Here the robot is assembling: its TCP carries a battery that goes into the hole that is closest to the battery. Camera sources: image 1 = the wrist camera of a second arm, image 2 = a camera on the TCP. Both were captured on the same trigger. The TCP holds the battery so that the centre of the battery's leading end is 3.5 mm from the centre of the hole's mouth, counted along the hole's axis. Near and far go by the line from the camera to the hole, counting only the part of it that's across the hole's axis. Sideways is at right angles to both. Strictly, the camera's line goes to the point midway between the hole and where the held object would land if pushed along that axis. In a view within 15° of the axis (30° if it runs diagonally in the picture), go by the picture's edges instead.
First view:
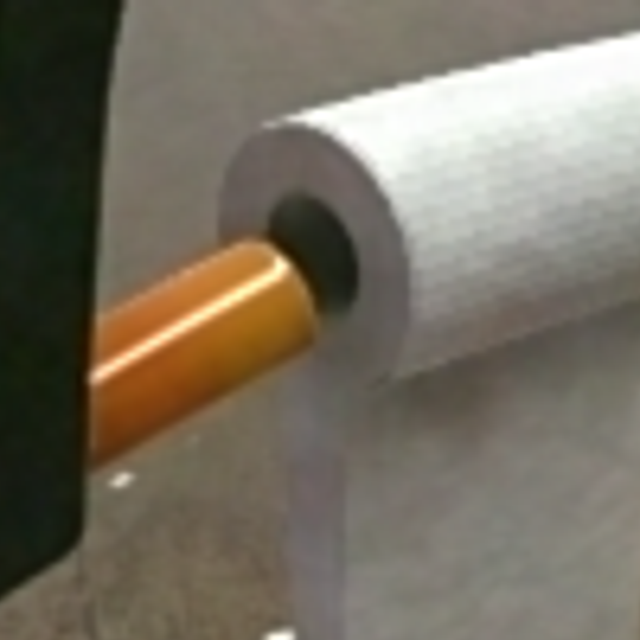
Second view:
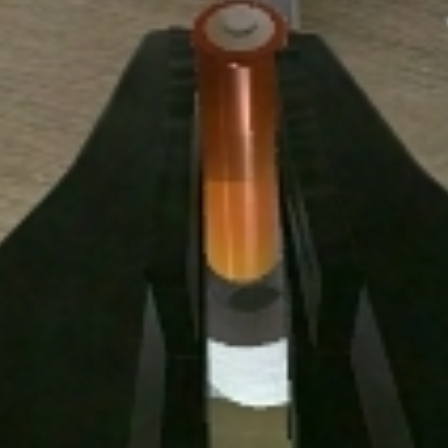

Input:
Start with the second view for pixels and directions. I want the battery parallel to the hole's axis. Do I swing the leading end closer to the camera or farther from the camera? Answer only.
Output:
farther
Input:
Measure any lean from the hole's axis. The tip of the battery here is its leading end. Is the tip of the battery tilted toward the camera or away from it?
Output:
toward
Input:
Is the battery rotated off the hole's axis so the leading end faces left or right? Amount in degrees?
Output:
left, 6°
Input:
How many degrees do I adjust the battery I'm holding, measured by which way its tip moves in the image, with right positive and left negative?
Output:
6°
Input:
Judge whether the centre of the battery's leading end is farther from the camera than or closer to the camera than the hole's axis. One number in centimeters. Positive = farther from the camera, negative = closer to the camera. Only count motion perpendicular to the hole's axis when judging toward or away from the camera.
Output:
0.2
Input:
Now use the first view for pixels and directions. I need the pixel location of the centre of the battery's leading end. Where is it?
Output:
(279, 295)
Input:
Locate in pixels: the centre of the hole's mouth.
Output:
(310, 259)
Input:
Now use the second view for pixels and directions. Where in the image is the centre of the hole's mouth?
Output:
(248, 274)
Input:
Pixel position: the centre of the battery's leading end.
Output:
(243, 253)
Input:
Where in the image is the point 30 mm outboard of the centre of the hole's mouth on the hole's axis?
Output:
(229, 180)
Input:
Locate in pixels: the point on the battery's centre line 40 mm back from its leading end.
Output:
(239, 50)
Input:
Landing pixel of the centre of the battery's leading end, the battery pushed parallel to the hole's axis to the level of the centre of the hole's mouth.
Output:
(244, 262)
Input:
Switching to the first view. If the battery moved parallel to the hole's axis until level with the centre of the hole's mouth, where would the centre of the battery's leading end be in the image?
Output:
(316, 282)
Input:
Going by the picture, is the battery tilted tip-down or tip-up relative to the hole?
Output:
tip-up
